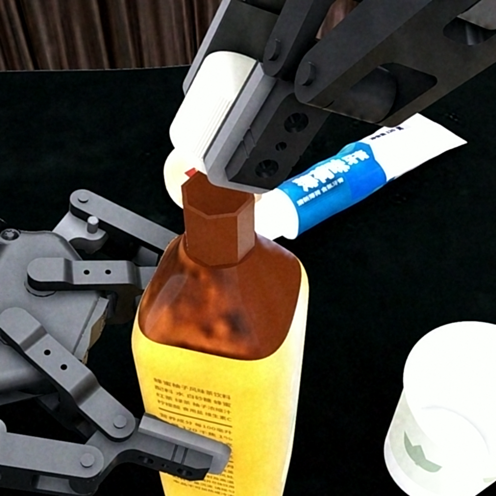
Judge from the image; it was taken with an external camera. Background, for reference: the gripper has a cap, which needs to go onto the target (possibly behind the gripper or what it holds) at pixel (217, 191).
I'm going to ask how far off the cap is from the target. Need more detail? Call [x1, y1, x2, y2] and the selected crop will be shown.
[110, 80, 270, 240]
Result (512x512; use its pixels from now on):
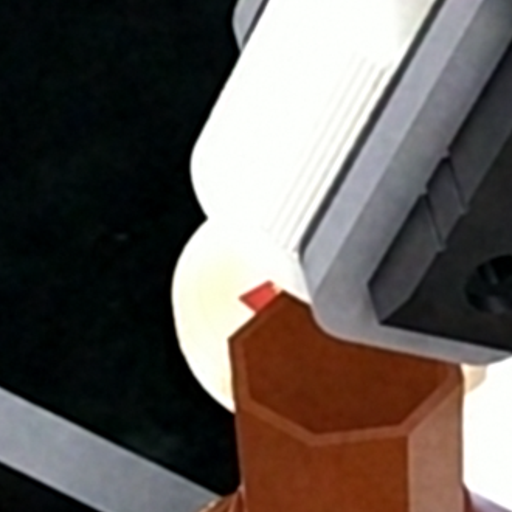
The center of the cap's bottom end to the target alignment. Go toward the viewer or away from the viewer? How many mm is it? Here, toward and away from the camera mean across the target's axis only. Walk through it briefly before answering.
Bottom at (334, 219), target at (344, 358)
Gap along the axis ≈ 10.7 mm
Pushed straight on, it lands at (338, 302)
Its miss has a component of 55.9 px away from the viewer
Scale that way ≈ 7.17 px/mm
Offset = 55.9 / 7.17 = 7.8 mm
=> Toward, 7.8 mm
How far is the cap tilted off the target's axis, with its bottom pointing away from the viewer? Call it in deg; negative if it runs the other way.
-4
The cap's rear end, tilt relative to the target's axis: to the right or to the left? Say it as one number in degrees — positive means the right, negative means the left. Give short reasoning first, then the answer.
Bottom at (334, 219)
10 mm back along its center line: (380, 138)
If it were straight, that would be at (330, 135)
The difference has a component of 50.0 px to the right
At about 10.96 px/mm, that's 50.0 / 10.96 = 4.6 mm
Its rear end leans asin(4.6 / 10) = 27° that way, so its bottom points to the left
=> 27
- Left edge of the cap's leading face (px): (190, 166)
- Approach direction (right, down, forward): [0.00, 0.66, 0.75]
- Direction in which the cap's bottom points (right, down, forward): [-0.45, 0.65, 0.61]
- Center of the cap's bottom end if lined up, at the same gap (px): (340, 274)
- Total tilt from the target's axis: 27°
